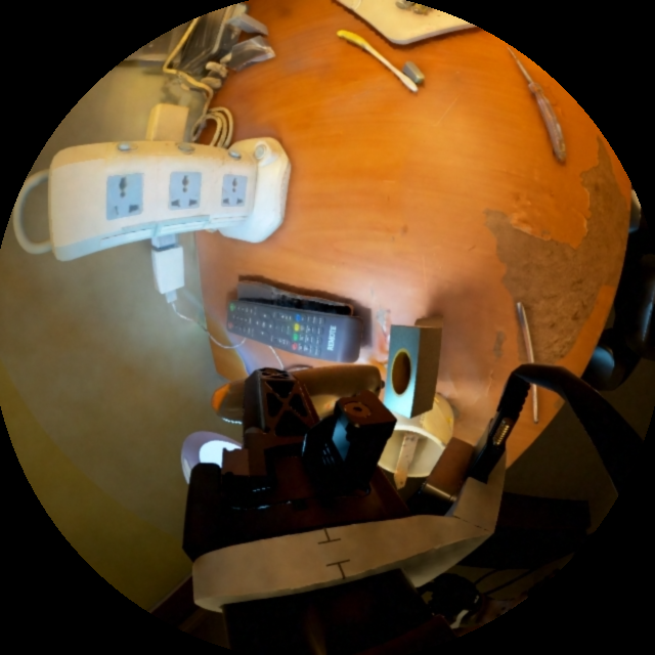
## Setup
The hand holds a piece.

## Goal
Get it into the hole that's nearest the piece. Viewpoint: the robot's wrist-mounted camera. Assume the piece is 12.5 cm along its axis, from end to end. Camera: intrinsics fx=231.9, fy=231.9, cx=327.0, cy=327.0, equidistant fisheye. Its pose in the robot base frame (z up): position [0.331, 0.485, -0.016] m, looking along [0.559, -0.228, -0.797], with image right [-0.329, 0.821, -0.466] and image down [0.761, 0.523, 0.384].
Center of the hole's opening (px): (401, 373)
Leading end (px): (382, 384)
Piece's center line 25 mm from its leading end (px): (357, 388)
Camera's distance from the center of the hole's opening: 20.4 cm
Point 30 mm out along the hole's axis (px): (375, 377)
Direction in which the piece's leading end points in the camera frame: [0.86, 0.02, 0.51]
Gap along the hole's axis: 24.7 mm
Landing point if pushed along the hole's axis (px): (402, 380)
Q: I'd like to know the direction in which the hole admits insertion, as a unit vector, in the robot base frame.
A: [0.02, 0.60, -0.80]
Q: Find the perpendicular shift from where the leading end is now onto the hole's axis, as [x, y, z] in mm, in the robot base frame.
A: [-2.6, -4.1, -3.1]
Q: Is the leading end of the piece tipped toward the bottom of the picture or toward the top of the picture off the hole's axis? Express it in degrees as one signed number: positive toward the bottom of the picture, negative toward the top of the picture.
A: 0
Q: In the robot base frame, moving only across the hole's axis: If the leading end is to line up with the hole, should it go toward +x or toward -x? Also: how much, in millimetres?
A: 2.6 mm -x
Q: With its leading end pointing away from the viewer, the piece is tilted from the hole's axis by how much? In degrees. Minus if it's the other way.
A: 0
